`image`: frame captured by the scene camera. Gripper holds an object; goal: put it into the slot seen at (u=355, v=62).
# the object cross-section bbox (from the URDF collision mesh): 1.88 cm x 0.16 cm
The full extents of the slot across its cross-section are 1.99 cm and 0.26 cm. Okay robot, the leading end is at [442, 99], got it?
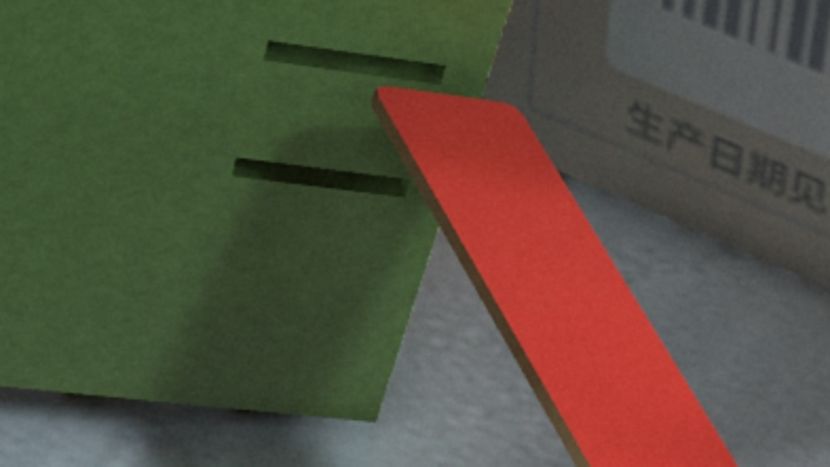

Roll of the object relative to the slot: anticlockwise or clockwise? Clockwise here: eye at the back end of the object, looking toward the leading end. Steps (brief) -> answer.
Across its leading end, its midline runs from [438, 105] to [445, 94]
Matched to the slot, that would run from [440, 105] to [444, 94]
So it's rolled about 11° clockwise
Answer: Clockwise
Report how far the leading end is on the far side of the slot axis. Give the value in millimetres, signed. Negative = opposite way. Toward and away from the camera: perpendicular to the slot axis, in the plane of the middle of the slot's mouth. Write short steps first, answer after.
Leading end at [442, 99], slot at [355, 62]
Gap along the axis ≈ 7.7 mm
Pushed straight in, it lands at [432, 58]
Its miss has a component of 10.5 px further from the camera
Scale that way ≈ 7.37 px/mm
Offset = 10.5 / 7.37 = 1.4 mm
Answer: 1.4
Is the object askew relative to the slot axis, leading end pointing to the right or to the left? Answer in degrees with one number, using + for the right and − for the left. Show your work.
Leading end at [442, 99]
50 mm back along its center line: [632, 421]
If it were straight, that would be at [511, 408]
The difference has a component of 116.9 px to the right
At about 10.27 px/mm, that's 116.9 / 10.27 = 11.4 mm
Its back end leans asin(11.4 / 50) = 13° that way, so its leading end points to the left
Answer: -13
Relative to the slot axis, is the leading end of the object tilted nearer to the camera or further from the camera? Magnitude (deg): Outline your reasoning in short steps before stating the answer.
Leading end at [442, 99]
50 mm back along its center line: [632, 421]
If it were straight, that would be at [511, 408]
The difference has a component of 51.0 px further from the camera
At about 7.46 px/mm, that's 51.0 / 7.46 = 6.8 mm
Its back end leans asin(6.8 / 50) = 8° that way, so its leading end points nearer to the camera
Answer: Nearer, 8°
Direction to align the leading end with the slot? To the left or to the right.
Left
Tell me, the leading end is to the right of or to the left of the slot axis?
Right
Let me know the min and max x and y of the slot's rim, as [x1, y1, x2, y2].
[262, 40, 446, 84]
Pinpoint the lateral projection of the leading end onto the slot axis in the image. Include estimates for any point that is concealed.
[363, 105]
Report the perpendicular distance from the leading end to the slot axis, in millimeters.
8.5 mm
